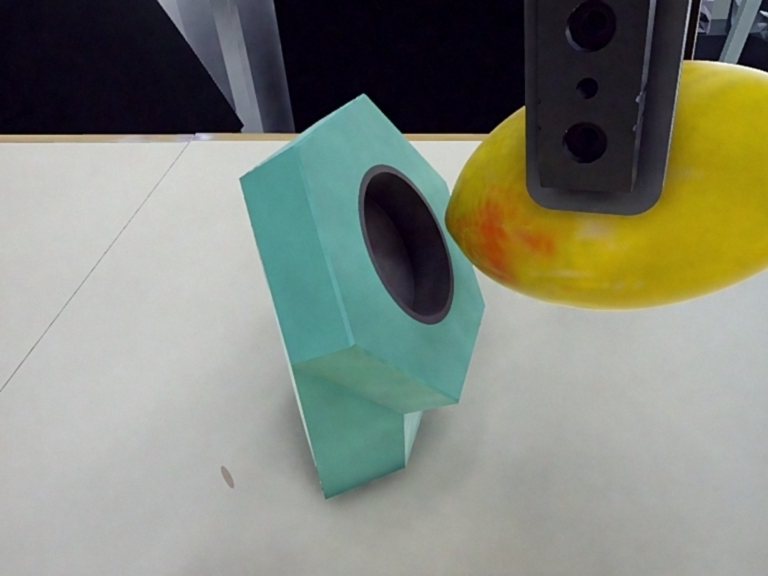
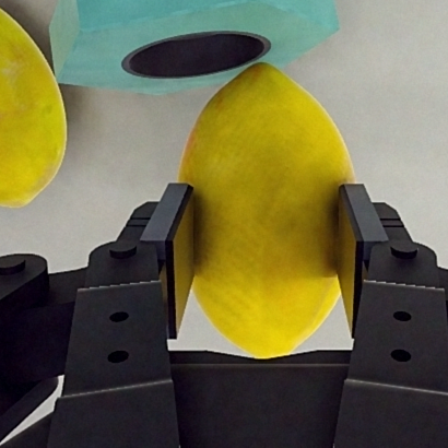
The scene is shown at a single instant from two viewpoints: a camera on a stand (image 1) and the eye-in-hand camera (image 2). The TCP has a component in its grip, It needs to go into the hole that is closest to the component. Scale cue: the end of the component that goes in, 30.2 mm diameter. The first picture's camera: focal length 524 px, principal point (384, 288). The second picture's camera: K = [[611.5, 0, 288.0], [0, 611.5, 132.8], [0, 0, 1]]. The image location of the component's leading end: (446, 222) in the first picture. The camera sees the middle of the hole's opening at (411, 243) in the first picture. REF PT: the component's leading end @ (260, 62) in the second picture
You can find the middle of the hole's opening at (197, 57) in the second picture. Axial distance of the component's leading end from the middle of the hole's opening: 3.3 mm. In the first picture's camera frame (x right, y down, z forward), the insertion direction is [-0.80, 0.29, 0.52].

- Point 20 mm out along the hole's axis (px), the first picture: (489, 211)
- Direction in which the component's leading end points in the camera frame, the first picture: [-0.82, 0.08, 0.57]
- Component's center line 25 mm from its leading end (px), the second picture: (264, 154)
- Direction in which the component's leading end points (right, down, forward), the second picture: [-0.03, -1.00, -0.02]
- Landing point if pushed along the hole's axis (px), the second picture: (258, 50)
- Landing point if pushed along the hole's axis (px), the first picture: (435, 227)
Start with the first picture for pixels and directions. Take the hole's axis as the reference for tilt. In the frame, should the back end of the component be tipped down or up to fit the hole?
up
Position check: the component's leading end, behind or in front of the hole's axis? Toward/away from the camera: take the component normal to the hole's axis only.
Behind
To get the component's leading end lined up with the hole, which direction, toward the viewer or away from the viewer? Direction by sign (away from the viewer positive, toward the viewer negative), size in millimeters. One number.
-17
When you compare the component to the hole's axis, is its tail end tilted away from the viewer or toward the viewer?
Toward
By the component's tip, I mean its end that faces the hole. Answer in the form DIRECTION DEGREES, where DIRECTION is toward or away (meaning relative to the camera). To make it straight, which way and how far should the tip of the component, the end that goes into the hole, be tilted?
toward 5
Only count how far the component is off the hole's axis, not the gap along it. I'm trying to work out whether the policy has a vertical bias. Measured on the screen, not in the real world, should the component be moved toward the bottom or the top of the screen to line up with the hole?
Bottom
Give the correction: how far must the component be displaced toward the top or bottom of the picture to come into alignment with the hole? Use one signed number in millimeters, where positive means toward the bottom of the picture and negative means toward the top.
+1 mm
